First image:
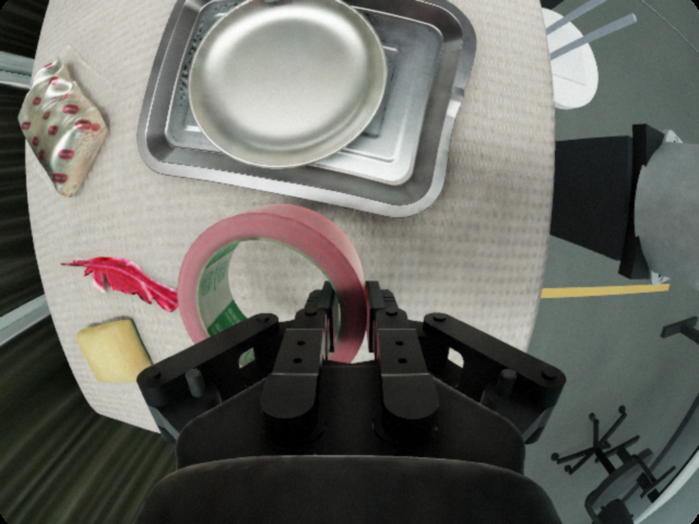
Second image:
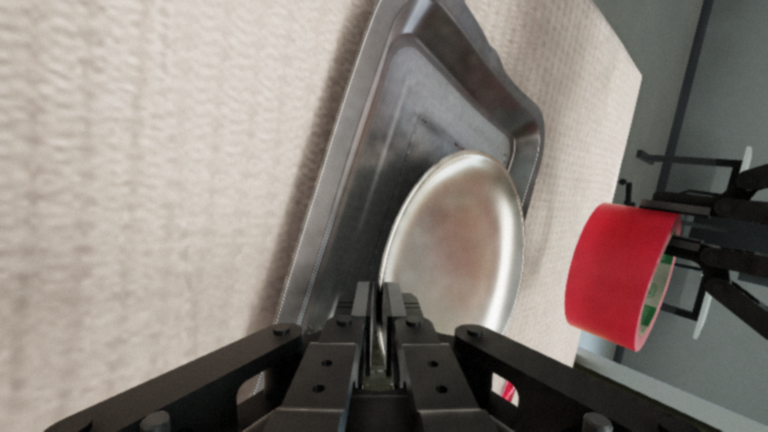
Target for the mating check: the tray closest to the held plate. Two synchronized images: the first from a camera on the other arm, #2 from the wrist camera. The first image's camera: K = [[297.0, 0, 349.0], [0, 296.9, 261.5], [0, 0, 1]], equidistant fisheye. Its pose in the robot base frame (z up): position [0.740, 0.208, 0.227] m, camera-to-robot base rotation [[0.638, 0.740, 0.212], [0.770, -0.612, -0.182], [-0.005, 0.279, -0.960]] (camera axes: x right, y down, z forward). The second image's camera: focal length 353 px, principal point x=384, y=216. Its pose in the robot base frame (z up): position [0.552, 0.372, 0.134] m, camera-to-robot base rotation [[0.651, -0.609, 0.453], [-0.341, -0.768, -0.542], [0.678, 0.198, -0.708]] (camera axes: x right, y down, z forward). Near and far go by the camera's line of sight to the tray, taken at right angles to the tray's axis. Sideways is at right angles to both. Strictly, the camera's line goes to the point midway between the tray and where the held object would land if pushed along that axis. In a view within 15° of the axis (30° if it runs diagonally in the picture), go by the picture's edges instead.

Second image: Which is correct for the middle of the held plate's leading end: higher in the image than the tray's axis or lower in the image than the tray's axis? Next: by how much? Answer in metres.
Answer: 0.000 m
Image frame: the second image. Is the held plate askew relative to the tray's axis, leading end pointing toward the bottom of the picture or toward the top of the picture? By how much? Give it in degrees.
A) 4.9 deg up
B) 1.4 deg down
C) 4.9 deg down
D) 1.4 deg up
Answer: C
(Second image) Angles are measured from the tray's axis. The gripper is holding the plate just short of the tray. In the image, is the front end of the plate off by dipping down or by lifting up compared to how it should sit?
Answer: down
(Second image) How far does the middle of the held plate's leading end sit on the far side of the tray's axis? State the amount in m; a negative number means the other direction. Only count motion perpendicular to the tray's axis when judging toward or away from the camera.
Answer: 0.008
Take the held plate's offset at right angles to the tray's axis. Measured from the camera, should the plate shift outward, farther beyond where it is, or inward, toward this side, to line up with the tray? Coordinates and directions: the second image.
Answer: Inward
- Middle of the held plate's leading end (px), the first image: x=285, y=75
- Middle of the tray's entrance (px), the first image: x=291, y=68
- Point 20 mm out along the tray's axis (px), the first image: x=285, y=58
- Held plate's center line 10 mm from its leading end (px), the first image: x=283, y=70
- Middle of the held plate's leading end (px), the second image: x=450, y=270
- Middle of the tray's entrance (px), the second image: x=435, y=264
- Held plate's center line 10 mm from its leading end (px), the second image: x=464, y=274
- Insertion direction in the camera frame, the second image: [-0.68, -0.20, 0.71]
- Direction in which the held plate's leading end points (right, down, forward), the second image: [-0.69, -0.11, 0.72]
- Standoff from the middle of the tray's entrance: 0.006 m
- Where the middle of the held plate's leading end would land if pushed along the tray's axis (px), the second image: x=441, y=267
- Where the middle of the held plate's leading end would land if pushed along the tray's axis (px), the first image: x=287, y=77
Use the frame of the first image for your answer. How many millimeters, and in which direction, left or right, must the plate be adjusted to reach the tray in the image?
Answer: 6 mm, right
